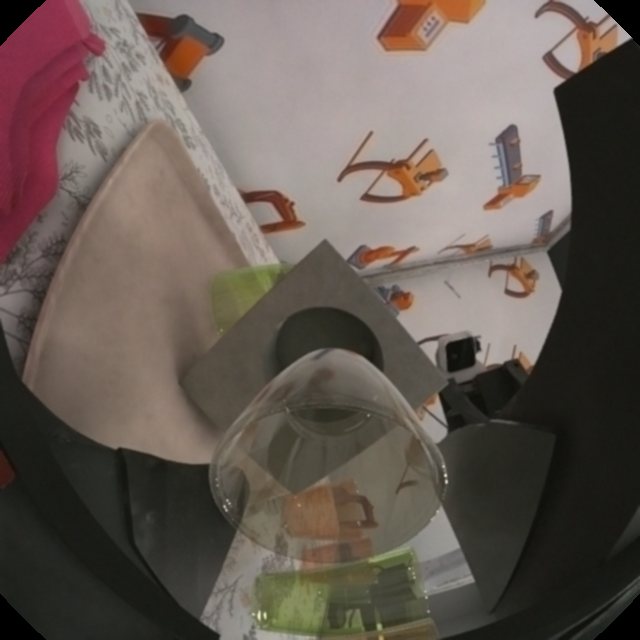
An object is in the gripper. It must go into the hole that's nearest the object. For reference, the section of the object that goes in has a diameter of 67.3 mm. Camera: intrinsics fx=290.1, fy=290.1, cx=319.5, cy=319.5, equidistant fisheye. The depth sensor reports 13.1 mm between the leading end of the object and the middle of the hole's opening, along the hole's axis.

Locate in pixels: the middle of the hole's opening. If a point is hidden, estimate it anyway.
x=322, y=368
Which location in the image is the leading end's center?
x=332, y=395
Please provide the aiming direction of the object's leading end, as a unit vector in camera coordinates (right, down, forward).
[0.06, -0.20, 0.98]
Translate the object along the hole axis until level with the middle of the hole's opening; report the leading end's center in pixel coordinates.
x=333, y=386
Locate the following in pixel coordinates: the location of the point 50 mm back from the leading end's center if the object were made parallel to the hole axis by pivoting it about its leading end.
x=331, y=445
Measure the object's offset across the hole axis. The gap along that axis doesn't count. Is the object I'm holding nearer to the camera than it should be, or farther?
It's farther than it should be.
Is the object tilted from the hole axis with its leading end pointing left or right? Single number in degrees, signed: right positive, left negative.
0
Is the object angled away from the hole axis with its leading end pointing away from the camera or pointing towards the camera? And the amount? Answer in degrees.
towards, 3°
